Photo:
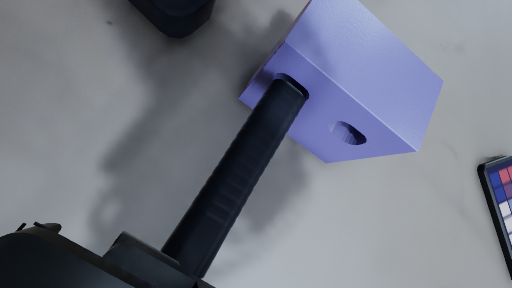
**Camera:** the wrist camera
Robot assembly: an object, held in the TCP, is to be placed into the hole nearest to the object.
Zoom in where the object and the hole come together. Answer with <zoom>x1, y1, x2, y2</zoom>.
<zoom>180, 50, 350, 220</zoom>
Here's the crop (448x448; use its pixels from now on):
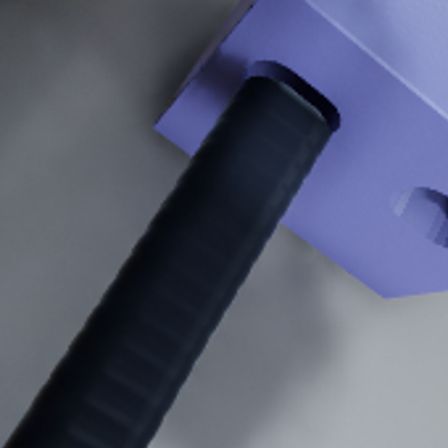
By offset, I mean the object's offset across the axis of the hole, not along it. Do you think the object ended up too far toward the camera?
No
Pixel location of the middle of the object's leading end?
(285, 109)
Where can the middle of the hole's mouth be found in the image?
(289, 101)
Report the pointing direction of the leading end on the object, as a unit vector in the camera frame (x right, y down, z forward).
[0.50, -0.80, 0.33]
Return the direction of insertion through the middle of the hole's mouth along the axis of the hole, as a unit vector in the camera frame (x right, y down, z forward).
[0.50, -0.81, 0.31]
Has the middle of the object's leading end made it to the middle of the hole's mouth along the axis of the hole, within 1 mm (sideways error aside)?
yes
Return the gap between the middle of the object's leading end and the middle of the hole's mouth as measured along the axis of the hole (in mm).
0.6 mm
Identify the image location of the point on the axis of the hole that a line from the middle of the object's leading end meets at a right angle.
(288, 103)
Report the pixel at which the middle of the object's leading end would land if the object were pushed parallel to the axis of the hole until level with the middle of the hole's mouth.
(286, 108)
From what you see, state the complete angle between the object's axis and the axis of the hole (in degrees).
1 deg
